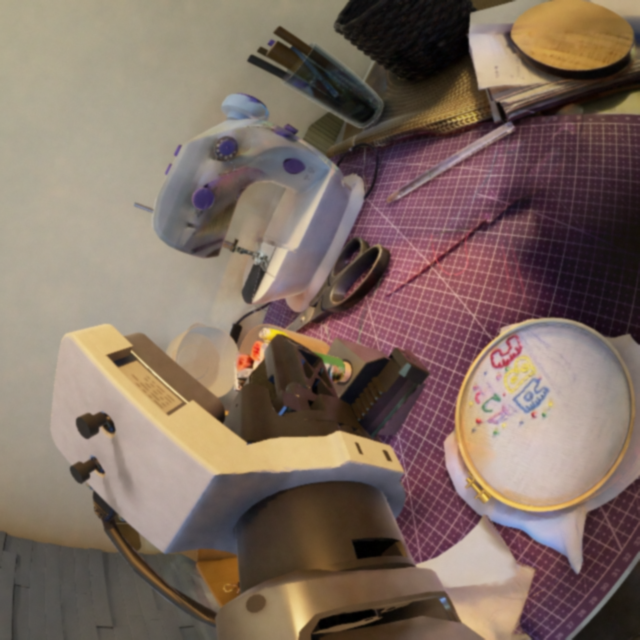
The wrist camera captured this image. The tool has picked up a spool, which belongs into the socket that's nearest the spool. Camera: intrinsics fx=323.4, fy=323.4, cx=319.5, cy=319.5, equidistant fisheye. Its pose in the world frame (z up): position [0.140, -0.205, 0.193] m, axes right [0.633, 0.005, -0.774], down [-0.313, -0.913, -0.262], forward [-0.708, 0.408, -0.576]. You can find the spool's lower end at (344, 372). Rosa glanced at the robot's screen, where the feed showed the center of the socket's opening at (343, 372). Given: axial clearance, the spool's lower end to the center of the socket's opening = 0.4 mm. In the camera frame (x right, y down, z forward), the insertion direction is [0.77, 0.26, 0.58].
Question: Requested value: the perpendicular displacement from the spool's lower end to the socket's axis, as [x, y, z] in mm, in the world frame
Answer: [-1.8, 0.2, 0.0]
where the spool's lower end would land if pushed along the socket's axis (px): (344, 372)
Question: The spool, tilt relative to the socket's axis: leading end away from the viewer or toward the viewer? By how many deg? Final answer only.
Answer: 0 deg
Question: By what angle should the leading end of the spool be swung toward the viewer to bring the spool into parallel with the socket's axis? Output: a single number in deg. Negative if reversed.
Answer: 0
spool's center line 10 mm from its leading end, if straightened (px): (333, 369)
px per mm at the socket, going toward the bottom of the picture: 1.5
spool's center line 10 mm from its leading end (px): (333, 369)
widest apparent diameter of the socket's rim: 27 px
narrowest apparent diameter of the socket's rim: 18 px
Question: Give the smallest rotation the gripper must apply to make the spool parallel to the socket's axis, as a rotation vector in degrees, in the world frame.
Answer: [0, 0, 0]
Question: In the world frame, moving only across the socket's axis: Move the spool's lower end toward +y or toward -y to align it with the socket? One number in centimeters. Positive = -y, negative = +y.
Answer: 0.0
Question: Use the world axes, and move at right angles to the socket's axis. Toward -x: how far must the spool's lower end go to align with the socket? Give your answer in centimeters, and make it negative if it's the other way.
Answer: +0.2
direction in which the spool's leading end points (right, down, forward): [0.78, 0.25, 0.57]
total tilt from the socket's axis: 1 deg
